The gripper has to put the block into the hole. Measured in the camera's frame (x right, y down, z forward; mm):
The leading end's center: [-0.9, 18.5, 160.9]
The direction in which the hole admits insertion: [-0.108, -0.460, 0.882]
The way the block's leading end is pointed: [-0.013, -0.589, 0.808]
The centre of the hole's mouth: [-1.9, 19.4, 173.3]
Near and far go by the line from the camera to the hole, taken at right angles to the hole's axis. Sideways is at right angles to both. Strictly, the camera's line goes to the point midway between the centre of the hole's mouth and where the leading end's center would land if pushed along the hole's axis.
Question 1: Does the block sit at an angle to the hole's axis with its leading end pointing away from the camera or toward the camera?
toward

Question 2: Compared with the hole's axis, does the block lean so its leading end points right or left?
right

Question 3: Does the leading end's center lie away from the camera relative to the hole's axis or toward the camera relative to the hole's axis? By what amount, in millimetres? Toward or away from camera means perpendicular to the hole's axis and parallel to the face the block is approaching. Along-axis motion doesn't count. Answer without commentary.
6 mm toward
